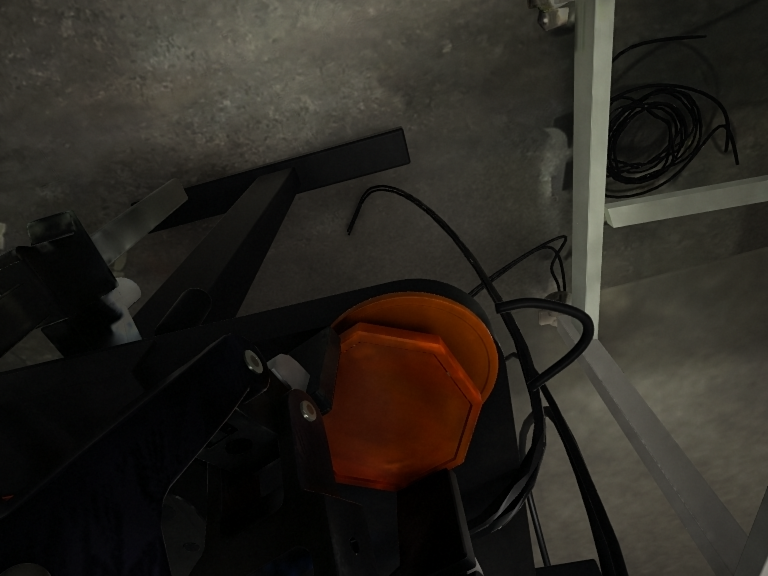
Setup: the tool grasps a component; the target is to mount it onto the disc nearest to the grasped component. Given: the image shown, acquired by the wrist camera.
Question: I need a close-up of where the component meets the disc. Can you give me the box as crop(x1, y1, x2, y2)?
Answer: crop(150, 136, 590, 576)
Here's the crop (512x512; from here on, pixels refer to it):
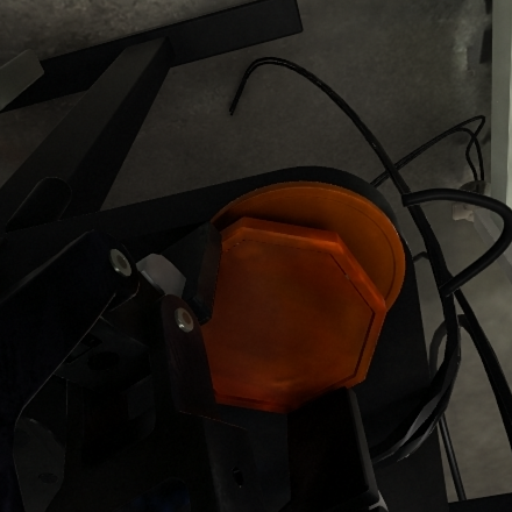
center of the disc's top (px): (298, 278)
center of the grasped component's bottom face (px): (270, 315)
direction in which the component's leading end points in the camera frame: [0.03, -0.39, 0.92]
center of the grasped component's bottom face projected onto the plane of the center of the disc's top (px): (270, 295)
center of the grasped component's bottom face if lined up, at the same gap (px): (300, 297)
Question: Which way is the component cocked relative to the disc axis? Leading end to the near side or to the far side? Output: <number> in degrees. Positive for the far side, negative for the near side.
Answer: 7
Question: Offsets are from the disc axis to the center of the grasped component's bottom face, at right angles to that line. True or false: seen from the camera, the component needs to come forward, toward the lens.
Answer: True
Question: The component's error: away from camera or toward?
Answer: Away from the camera.
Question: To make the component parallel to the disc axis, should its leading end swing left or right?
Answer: left
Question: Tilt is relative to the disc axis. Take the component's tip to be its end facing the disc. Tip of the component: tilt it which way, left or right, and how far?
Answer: 3° to the left
